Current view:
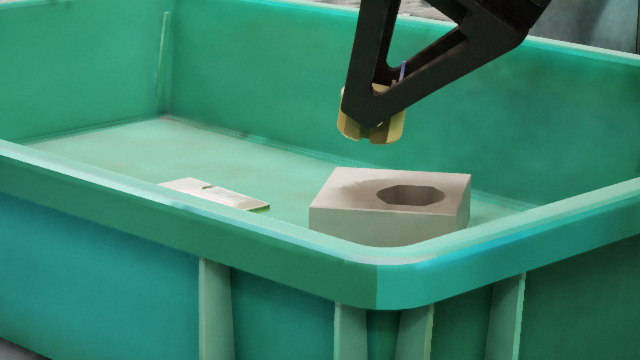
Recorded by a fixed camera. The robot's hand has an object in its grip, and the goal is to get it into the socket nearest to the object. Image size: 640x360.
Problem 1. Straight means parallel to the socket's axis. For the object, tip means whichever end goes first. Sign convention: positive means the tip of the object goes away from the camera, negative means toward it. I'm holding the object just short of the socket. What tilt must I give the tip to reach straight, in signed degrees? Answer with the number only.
-5
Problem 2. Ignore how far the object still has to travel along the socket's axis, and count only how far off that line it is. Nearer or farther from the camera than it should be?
farther
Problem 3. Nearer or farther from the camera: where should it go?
nearer
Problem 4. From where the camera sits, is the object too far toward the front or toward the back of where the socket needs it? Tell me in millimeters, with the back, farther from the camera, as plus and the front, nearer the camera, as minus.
+4.1 mm
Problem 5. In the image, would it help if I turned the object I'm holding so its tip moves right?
Yes
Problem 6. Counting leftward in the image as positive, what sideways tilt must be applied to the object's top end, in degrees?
9°
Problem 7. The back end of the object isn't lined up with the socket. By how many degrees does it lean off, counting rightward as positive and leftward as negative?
+9°
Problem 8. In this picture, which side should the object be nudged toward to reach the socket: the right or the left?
It should be nudged toward the right.
